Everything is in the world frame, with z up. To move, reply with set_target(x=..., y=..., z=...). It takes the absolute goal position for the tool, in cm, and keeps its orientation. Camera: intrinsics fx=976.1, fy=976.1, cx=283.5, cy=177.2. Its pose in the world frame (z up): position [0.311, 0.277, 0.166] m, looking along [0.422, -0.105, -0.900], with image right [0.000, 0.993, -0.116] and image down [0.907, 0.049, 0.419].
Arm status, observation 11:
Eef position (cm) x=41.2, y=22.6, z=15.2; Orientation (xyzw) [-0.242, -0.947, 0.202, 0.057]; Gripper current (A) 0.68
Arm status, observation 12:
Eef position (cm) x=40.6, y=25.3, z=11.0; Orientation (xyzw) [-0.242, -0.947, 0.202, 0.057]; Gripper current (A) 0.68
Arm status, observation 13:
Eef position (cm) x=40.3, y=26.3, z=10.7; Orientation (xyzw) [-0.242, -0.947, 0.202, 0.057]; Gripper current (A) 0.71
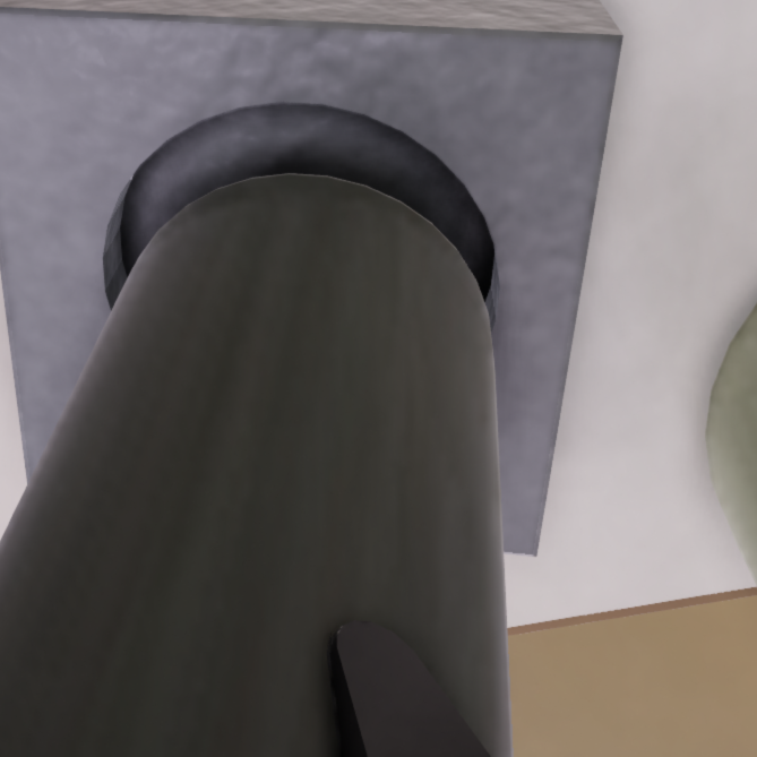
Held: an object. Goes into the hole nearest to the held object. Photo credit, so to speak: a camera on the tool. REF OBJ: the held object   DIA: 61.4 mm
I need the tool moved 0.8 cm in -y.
set_target(x=40.3, y=25.5, z=10.7)
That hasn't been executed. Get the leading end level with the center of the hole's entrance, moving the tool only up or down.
set_target(x=40.3, y=26.3, z=10.5)
